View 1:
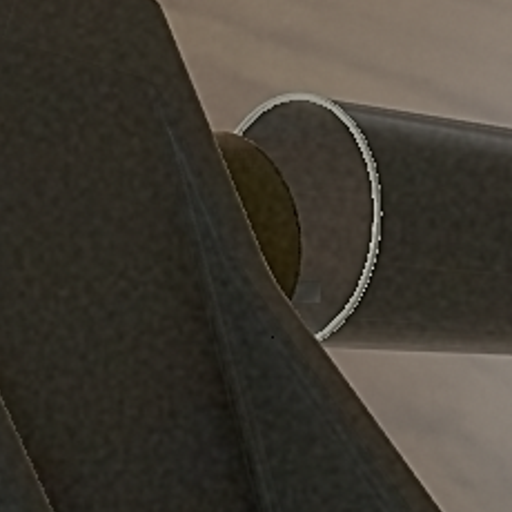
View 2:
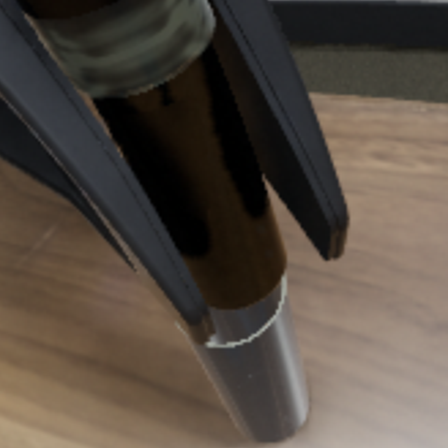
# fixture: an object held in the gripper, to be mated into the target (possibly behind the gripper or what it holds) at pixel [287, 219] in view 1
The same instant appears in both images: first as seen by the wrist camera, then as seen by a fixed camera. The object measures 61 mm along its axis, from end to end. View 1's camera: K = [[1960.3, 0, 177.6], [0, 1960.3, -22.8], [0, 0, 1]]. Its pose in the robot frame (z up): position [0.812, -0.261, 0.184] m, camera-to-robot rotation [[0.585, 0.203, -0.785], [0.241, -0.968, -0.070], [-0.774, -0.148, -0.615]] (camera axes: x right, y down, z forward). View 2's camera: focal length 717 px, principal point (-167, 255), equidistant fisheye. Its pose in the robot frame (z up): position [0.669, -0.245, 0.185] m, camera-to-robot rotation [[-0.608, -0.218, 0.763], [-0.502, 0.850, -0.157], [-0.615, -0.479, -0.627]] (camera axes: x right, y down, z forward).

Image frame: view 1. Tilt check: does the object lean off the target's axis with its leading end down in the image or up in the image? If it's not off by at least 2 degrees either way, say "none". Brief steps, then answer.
Leading end at (227, 237)
10 mm back along its center line: (125, 251)
If it were straight, that would be at (119, 228)
The difference has a component of 21.9 px down in the image
At about 14.33 px/mm, that's 21.9 / 14.33 = 1.5 mm
Its tail end leans asin(1.5 / 10) = 9° that way, so its leading end points up in the image
Answer: Up
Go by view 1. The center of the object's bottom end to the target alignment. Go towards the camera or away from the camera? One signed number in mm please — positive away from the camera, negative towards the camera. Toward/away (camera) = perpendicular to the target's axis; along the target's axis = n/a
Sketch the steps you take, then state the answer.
View 1: leading end at (227, 237), target at (287, 219)
View 2: leading end at (237, 267), target at (226, 288)
Let g be the gap along the axis, d the offset away from view 1's camera, and s the offset downward in view 1
s ≈ 1.7 mm
In view 1 it looks 4.3 mm out along the axis: 0.74 g + 0.67 d - 0.01 s = 4.3
In view 2 it looks 2.8 mm across the axis (right is positive): 0.88 d + 0.47 s = 2.8
Solving: g = 3.8 mm, d = 2.3 mm
Answer: -2.3
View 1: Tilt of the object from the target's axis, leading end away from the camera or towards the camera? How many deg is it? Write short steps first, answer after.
If it were straight, the object would be seen about 50° from end-on
It's seen about 46° from end-on
Its tail end leans 50 - 46 = 4° towards the camera, so its leading end points away from the camera
Answer: 4 degrees away
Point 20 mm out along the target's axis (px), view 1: (69, 198)
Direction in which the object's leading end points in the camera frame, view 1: [0.73, 0.00, 0.68]
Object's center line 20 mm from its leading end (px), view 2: (199, 174)
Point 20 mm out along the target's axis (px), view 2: (197, 220)
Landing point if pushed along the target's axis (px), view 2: (241, 278)
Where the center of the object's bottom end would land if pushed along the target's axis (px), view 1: (265, 241)
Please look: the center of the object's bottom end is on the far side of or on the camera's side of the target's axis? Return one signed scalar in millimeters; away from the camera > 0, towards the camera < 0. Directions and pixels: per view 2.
0.6
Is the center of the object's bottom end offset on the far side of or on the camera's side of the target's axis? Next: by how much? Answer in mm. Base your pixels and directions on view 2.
0.6 mm to the far side
